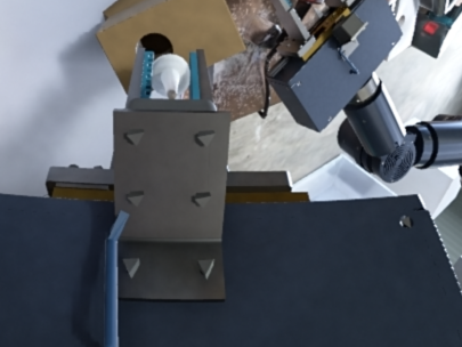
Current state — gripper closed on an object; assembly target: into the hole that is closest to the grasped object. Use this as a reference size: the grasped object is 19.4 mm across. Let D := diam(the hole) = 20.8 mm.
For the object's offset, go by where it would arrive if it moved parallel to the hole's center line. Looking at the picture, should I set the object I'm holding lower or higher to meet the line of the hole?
higher

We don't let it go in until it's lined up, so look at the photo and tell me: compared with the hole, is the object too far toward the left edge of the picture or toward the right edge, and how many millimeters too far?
Toward the right edge, 9 mm

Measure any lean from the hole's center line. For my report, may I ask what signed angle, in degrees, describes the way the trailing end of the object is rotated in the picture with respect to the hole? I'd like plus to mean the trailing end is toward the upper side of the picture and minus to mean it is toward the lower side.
+12°

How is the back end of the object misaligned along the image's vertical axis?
Tilted up

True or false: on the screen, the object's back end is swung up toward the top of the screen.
True
